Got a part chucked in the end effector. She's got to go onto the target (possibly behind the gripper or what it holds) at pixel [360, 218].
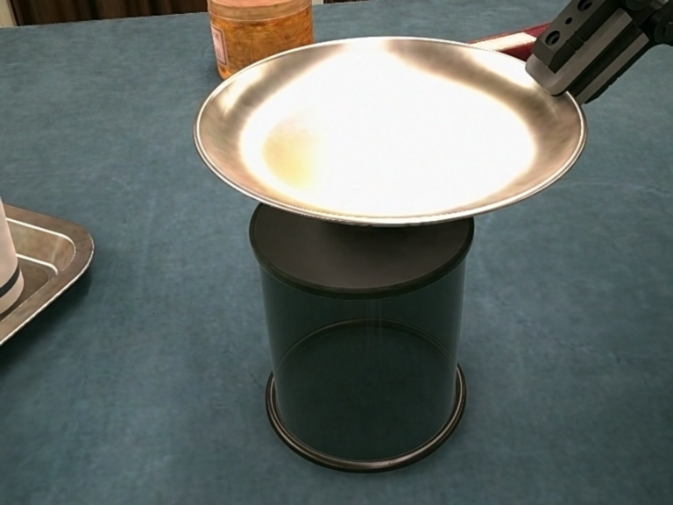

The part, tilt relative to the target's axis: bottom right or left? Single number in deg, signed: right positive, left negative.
-0.7

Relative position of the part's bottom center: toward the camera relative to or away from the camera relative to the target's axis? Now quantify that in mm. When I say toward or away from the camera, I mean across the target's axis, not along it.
17.0 mm away

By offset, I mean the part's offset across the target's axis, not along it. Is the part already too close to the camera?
No

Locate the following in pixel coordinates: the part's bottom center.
[386, 143]

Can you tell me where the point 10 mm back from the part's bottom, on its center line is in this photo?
[386, 119]

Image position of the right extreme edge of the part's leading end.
[532, 140]

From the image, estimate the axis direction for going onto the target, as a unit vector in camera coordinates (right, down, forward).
[0.05, 0.79, 0.61]

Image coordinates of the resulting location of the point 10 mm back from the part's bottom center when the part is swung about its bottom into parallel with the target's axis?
[386, 119]

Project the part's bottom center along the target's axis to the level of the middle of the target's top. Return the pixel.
[387, 193]
